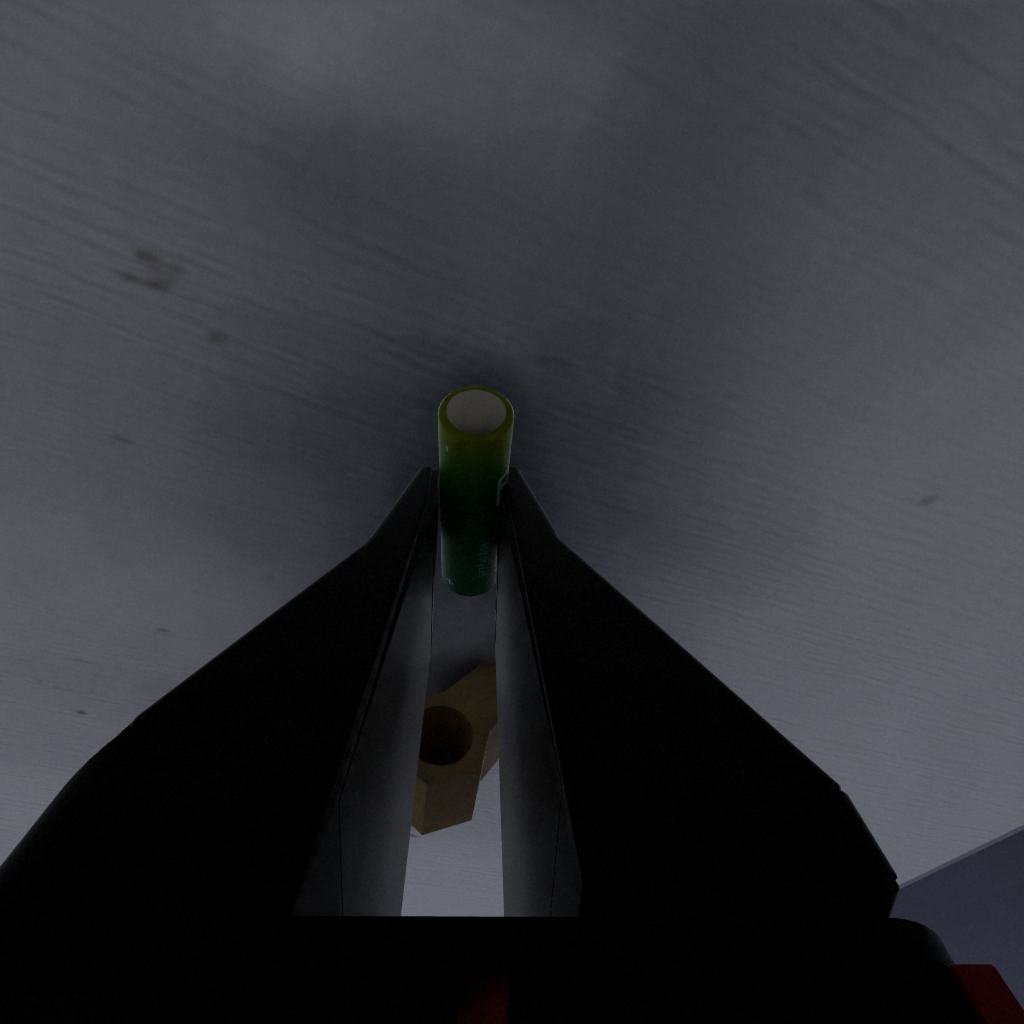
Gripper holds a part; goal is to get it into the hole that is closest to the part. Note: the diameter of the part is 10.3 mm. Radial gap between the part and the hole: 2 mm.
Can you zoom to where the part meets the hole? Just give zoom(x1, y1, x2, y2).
zoom(230, 310, 690, 770)
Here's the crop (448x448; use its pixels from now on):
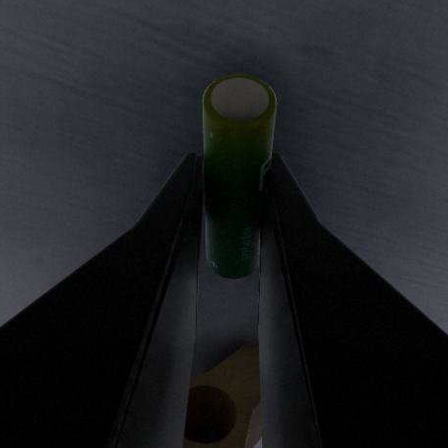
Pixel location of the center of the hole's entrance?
(205, 413)
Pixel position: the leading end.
(233, 259)
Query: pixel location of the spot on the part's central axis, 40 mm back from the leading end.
(239, 119)
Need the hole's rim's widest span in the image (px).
64 px
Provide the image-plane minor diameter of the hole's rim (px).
58 px
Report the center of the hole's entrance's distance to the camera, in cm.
16.8 cm
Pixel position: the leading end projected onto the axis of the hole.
(219, 285)
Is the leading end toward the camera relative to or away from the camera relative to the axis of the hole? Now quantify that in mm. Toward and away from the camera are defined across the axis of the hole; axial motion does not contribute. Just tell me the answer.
away, 6.7 mm
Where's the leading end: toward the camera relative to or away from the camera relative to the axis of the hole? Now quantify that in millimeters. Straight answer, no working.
away, 6.7 mm
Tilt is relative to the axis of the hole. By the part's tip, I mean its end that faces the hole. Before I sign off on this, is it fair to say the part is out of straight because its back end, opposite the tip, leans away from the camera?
No
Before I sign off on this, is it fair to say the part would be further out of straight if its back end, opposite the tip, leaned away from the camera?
No
